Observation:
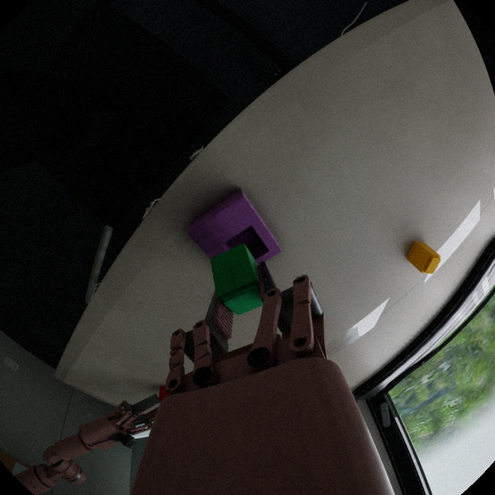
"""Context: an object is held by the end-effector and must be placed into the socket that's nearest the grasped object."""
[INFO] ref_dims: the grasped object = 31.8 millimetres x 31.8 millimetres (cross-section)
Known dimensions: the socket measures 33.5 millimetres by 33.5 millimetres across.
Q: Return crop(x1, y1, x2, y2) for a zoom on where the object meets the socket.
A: crop(170, 180, 300, 310)
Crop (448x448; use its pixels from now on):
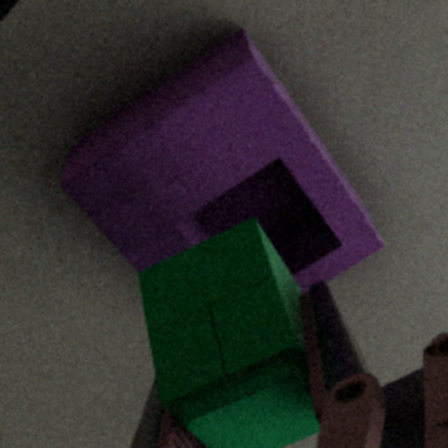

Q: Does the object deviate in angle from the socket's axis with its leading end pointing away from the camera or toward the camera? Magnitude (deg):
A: toward, 15 deg

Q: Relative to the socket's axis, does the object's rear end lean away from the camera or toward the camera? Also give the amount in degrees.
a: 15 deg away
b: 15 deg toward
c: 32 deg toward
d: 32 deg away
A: a

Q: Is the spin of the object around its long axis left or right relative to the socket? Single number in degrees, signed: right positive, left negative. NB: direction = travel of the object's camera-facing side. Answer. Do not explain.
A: 8

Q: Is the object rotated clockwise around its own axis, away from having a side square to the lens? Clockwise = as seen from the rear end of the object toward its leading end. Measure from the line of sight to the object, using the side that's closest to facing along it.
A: no

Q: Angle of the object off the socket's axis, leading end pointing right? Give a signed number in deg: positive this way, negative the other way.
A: -5

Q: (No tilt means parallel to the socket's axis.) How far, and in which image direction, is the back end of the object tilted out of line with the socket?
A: 5° to the right

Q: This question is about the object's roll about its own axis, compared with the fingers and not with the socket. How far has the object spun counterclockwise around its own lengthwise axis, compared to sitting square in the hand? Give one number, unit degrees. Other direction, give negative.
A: -1
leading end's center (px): (222, 281)
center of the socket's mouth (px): (260, 235)
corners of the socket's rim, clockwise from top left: (175, 224), (279, 157), (342, 245), (244, 305)
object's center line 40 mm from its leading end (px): (258, 413)
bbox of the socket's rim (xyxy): [175, 157, 342, 305]
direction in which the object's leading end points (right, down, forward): [-0.24, -0.69, 0.69]
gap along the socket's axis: 19.9 mm
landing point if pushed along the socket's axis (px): (216, 240)
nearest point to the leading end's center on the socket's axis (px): (269, 274)
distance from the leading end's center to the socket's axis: 12.2 mm
